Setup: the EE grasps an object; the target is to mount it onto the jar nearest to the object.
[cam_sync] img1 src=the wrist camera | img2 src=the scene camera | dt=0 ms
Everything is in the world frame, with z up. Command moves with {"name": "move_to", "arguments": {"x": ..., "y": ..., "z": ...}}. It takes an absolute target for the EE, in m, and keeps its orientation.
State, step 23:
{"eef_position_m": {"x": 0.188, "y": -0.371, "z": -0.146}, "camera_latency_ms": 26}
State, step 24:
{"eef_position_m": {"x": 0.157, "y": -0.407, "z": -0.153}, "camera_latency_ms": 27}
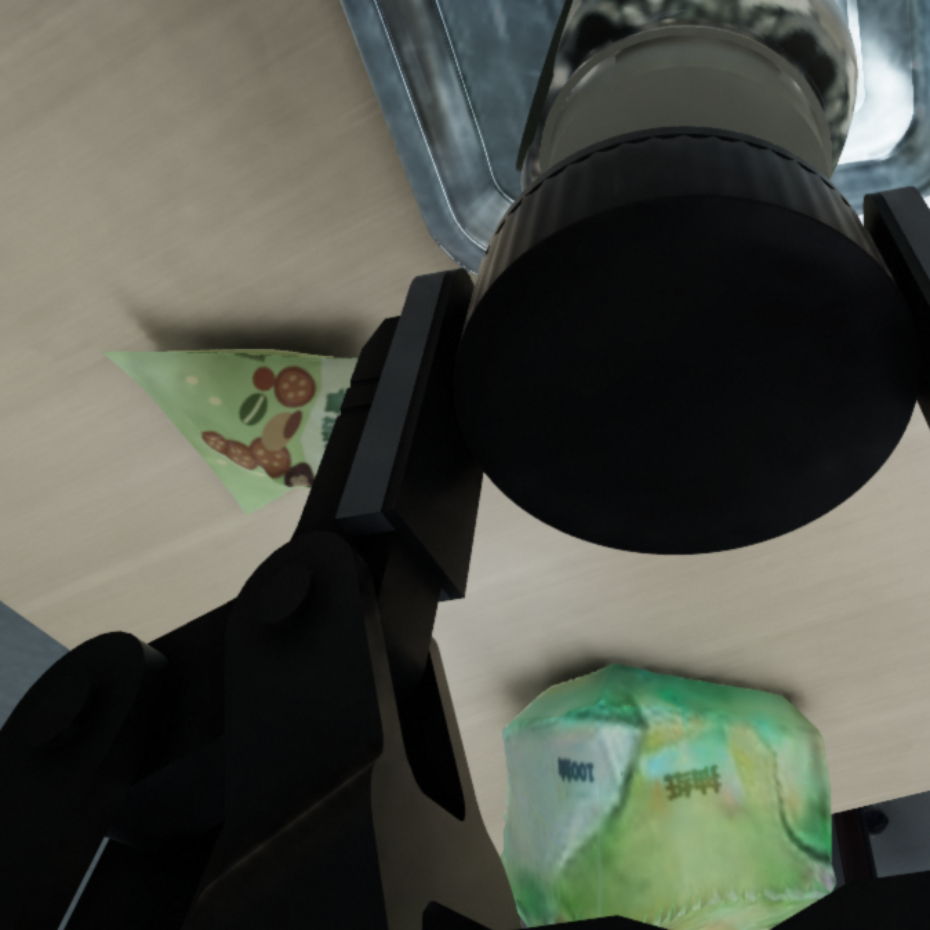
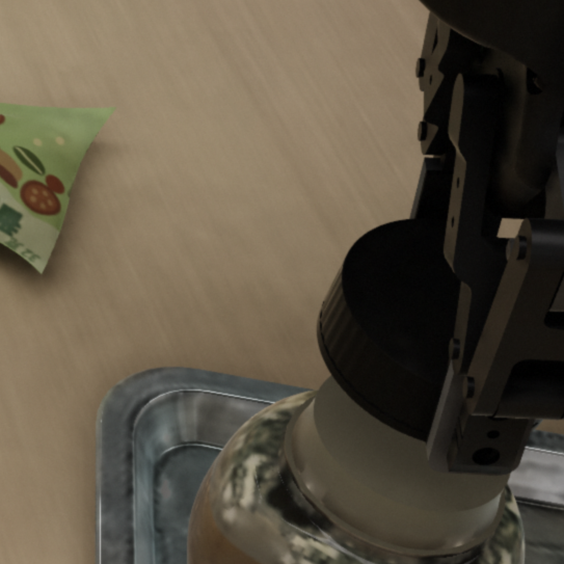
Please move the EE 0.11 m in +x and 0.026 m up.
{"name": "move_to", "arguments": {"x": 0.267, "y": -0.407, "z": -0.127}}

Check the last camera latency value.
27 ms

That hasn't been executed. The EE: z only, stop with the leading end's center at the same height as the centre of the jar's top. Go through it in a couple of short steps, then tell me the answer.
Now at {"x": 0.157, "y": -0.407, "z": -0.153}
Move by {"x": 0.000, "y": 0.000, "z": -0.026}
x: 0.157 + 0.000 = 0.157
y: -0.407 + 0.000 = -0.407
z: -0.153 - 0.026 = -0.179
Answer: {"name": "move_to", "arguments": {"x": 0.157, "y": -0.407, "z": -0.179}}
